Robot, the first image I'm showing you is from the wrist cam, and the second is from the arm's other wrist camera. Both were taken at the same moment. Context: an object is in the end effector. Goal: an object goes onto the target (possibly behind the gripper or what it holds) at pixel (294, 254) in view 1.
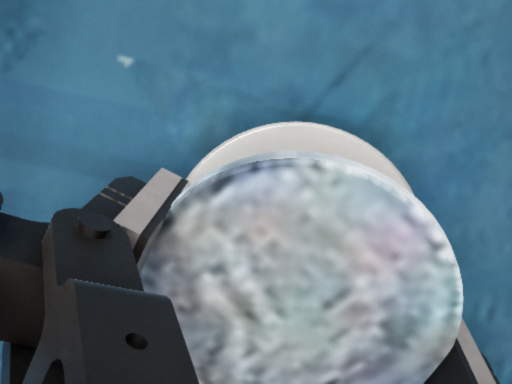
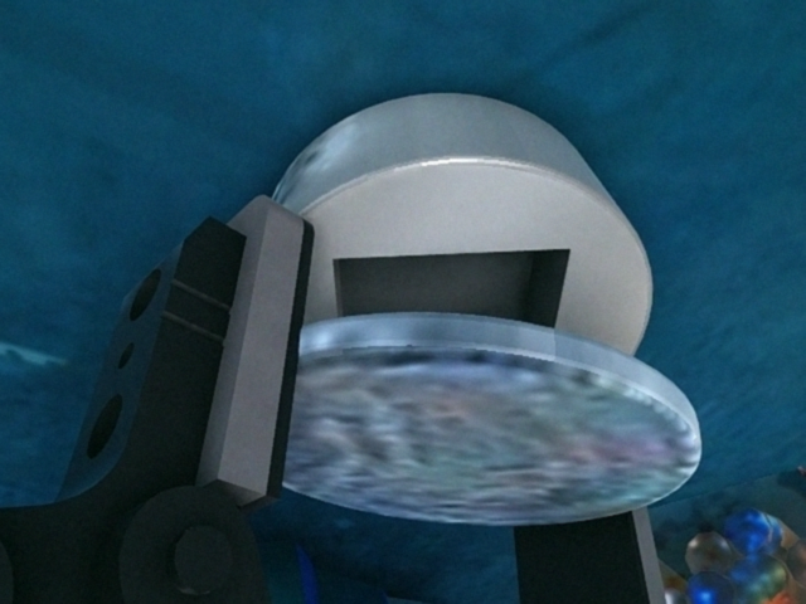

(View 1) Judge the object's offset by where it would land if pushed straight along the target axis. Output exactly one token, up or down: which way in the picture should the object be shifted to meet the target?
up

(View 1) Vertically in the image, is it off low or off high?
Low

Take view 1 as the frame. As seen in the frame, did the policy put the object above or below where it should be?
Below

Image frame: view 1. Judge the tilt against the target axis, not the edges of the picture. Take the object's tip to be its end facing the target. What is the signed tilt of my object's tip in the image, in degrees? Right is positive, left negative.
5°

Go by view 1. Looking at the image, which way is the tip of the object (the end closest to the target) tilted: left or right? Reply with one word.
right

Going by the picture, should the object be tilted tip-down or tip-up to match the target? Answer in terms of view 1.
tip-down

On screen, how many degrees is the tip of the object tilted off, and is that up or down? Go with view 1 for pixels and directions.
18°, up

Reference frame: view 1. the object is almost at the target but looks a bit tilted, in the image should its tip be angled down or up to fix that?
its tip should be angled down.
